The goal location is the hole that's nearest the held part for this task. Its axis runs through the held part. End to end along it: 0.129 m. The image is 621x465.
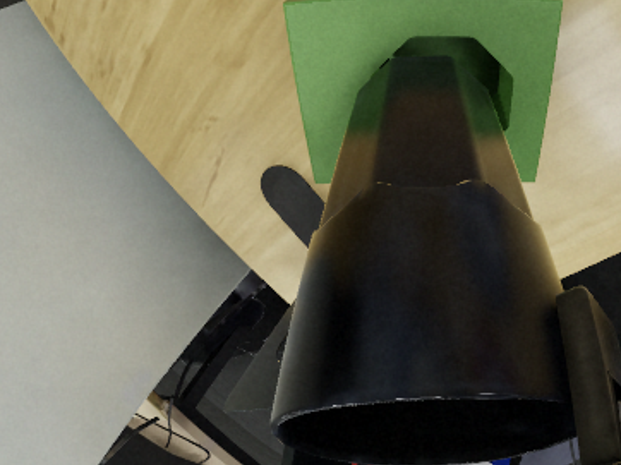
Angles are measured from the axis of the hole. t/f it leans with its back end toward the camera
false
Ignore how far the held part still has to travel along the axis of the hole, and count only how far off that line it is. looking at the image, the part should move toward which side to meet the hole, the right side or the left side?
the right side
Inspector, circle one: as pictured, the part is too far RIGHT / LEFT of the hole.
Left
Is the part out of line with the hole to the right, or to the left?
left
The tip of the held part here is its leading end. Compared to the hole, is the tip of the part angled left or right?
Left.
